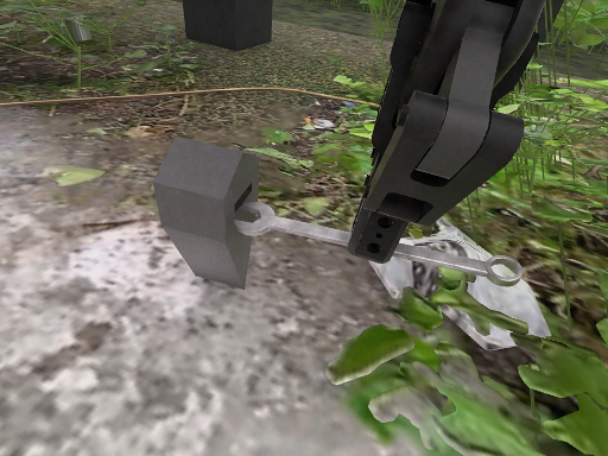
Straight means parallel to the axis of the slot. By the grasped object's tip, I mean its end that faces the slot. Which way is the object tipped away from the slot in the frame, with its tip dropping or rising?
dropping
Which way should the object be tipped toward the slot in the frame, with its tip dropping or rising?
rising
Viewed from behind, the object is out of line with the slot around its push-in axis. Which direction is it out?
Counterclockwise
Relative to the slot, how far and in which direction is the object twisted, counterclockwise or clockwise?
It's twisted 9° counterclockwise.
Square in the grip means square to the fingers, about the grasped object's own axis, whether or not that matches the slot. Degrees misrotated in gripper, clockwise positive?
-8°
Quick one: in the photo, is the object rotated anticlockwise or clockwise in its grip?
It's rotated anticlockwise in its grip.
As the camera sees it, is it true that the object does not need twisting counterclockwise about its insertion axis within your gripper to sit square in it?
Yes
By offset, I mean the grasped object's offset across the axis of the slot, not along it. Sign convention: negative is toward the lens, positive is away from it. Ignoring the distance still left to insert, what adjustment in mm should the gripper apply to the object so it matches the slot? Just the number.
10
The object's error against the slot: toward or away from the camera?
Toward
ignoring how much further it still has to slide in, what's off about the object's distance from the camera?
it's too close
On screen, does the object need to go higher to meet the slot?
Yes
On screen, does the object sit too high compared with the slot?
No
